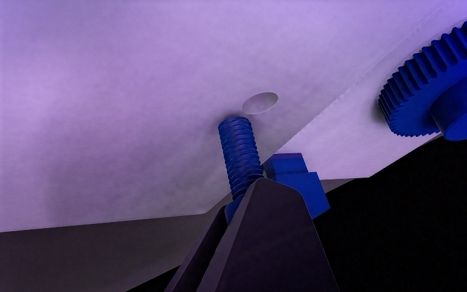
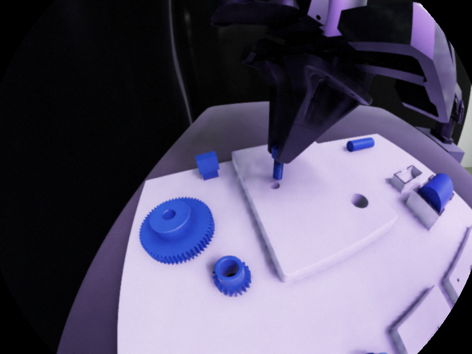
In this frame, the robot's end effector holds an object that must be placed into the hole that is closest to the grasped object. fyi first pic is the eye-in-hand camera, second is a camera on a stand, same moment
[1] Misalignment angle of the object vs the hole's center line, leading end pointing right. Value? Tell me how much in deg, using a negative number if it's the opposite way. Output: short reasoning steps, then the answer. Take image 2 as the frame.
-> Leading end at [277, 177]
10 mm back along its center line: [278, 167]
If it were straight, that would be at [277, 168]
The difference has a component of 0.5 px right
At about 1.2 px/mm, that's 0.5 / 1.2 = 0.4 mm
Its rear end leans asin(0.4 / 10) = 2° that way, so its leading end points left
Answer: -2
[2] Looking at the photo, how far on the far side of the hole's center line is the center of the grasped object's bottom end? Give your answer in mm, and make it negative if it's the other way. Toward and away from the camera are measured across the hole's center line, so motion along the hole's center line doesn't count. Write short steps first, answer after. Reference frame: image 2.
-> Image 2: leading end at [277, 177], hole at [274, 185]
Image 1: leading end at [234, 124], hole at [260, 103]
Let g be the gap along the axis, d the offset away from image 2's camera, and s the offset to the right in image 2
s ≈ 2.3 mm
In image 2 it looks 6.7 mm out along the axis: 0.77 g + 0.64 d - 0.01 s = 6.7
In image 1 it looks -7.6 mm across the axis (right is positive): -0.93 d - 0.38 s = -7.6
Solving: g = 2.7 mm, d = 7.2 mm
Answer: 7.2
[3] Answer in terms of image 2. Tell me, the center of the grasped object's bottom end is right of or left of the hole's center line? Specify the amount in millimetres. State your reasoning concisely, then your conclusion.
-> Leading end at [277, 177], hole at [274, 185]
Gap along the axis ≈ 2.6 mm
Pushed straight in, it lands at [277, 180]
Its miss has a component of 2.7 px right
Scale that way ≈ 1.16 px/mm
Offset = 2.7 / 1.16 = 2.3 mm
Answer: right, 2.3 mm
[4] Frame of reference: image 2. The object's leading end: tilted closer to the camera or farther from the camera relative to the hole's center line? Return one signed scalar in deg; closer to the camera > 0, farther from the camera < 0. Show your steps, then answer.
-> Leading end at [277, 177]
10 mm back along its center line: [278, 167]
If it were straight, that would be at [277, 168]
The difference has a component of 0.3 px farther from the camera
At about 0.67 px/mm, that's 0.3 / 0.67 = 0.4 mm
Its rear end leans asin(0.4 / 10) = 2° that way, so its leading end points closer to the camera
Answer: 2
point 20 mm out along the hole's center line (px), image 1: [286, 178]
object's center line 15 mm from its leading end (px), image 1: [248, 181]
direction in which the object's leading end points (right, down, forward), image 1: [-0.21, -0.88, 0.43]
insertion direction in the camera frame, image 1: [-0.27, -0.87, 0.42]
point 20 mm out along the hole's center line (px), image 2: [274, 165]
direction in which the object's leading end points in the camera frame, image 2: [0.07, 0.83, 0.56]
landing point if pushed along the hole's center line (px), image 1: [231, 115]
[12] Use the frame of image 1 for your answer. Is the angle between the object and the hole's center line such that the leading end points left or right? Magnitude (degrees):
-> right, 3 deg
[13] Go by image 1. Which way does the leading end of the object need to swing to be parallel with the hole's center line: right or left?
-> left
